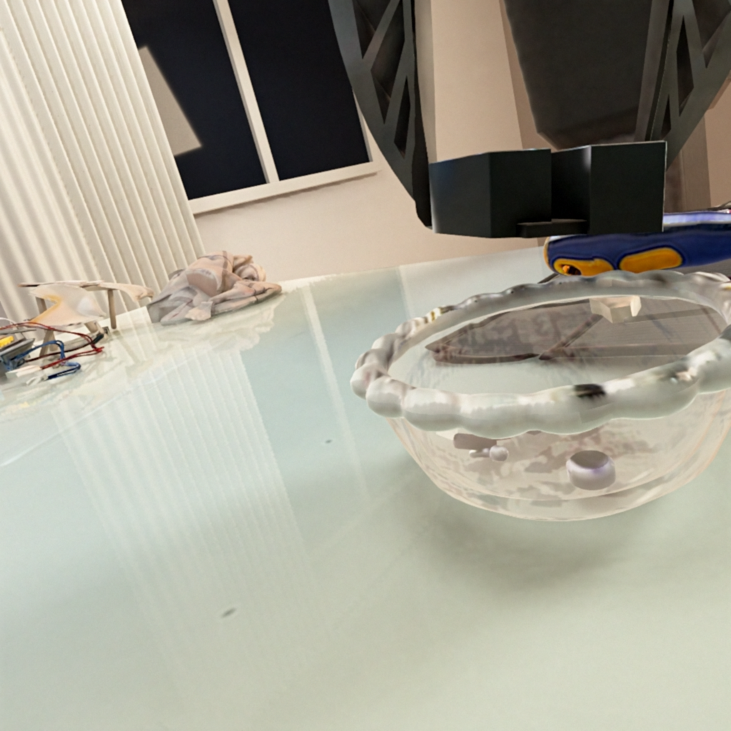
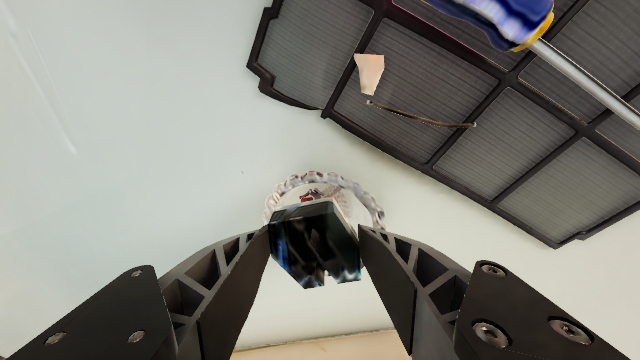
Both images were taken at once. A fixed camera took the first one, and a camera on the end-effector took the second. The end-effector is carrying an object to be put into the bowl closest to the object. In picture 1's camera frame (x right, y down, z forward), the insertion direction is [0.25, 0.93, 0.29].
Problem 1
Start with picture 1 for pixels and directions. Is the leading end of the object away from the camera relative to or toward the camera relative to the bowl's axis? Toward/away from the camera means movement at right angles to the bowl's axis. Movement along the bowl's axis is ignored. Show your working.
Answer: Picture 1: leading end at [530, 229], bowl at [540, 323]
Picture 2: leading end at [317, 235], bowl at [321, 231]
Let g be the gap along the axis, d the offset away from picture 1's camera, and s the offset to the right in picture 1
s ≈ 1.2 mm
In picture 1 it looks 22.6 mm out along the axis: 0.96 g + 0.28 d = 22.6
In picture 2 it looks 2.7 mm out along the axis: 0.65 g - 0.74 d - 0.17 s = 2.7
Solving: g = 19.7 mm, d = 13.3 mm
So: Away
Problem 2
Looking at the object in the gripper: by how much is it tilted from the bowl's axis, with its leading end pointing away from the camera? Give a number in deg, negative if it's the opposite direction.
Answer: -3
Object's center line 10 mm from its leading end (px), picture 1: [532, 186]
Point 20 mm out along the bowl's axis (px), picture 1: [526, 236]
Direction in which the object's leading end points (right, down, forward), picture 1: [0.05, 0.96, 0.29]
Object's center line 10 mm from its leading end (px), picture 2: [317, 246]
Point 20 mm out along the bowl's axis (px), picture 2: [316, 252]
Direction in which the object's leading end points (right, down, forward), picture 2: [-0.03, -0.38, 0.92]
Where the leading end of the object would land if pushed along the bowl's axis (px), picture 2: [322, 216]
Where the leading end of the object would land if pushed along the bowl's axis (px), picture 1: [543, 307]
